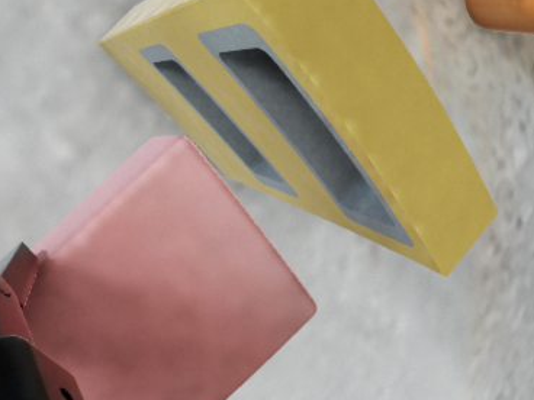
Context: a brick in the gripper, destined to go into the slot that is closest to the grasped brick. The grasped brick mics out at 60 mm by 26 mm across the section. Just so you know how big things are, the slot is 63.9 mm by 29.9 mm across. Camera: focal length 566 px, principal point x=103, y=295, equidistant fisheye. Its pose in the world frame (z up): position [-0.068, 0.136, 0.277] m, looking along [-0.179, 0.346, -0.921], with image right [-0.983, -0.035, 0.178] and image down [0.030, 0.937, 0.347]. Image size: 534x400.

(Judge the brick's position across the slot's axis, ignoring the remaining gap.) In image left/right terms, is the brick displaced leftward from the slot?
No
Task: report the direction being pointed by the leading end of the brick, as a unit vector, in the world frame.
[-0.73, -0.68, -0.06]
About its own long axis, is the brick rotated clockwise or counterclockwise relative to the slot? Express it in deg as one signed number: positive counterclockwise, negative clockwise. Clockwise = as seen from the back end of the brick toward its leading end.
3
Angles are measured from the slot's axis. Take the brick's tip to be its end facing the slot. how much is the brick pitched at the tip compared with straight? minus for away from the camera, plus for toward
-5°
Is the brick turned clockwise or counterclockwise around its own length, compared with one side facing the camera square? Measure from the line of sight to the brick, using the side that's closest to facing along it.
clockwise
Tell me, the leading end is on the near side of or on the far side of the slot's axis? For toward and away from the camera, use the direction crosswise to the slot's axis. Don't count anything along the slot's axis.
near side
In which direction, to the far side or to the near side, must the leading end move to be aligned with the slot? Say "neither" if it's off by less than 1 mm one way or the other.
far side
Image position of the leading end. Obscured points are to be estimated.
x=241, y=219
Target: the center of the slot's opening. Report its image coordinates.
x=310, y=138
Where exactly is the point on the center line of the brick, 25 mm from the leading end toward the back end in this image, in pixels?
x=172, y=284
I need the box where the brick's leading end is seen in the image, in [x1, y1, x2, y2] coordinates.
[156, 131, 323, 309]
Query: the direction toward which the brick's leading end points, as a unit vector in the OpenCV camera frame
[0.73, -0.68, -0.05]
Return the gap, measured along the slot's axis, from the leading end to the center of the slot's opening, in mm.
31
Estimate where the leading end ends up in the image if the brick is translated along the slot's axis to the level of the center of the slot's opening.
x=317, y=138
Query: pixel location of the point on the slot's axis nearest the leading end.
x=236, y=217
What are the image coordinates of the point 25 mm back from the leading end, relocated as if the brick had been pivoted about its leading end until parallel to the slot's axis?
x=175, y=288
